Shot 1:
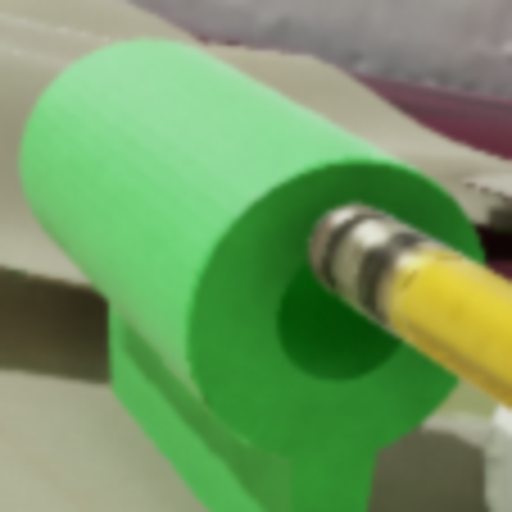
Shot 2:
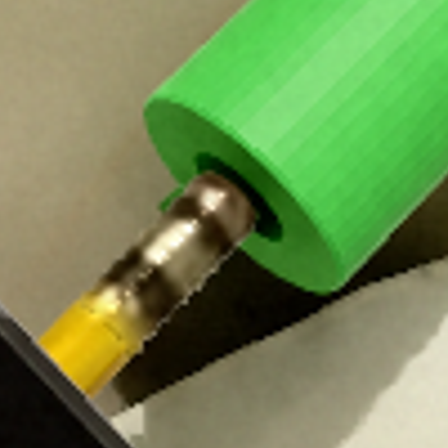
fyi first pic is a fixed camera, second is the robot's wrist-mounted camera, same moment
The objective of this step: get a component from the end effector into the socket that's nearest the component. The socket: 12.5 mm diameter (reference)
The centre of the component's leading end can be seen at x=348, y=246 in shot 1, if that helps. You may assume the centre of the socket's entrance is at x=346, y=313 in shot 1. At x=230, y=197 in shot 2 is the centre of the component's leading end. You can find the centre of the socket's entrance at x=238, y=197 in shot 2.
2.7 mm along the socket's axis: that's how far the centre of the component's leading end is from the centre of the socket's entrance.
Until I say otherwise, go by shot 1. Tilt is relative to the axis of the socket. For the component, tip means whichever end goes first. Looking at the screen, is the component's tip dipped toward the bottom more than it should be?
Yes

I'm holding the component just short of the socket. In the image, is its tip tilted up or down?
Down

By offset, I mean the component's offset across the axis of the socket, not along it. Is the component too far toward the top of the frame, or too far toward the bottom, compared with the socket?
Too far toward the top

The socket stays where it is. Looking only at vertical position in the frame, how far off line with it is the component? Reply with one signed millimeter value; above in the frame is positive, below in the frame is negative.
+7.0 mm
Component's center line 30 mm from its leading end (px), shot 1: x=508, y=342
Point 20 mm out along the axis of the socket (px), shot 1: x=440, y=387
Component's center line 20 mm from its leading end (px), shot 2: x=95, y=338
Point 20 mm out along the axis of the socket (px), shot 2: x=105, y=332
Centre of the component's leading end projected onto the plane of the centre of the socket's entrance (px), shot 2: x=248, y=179
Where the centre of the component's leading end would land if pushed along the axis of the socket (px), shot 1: x=336, y=238
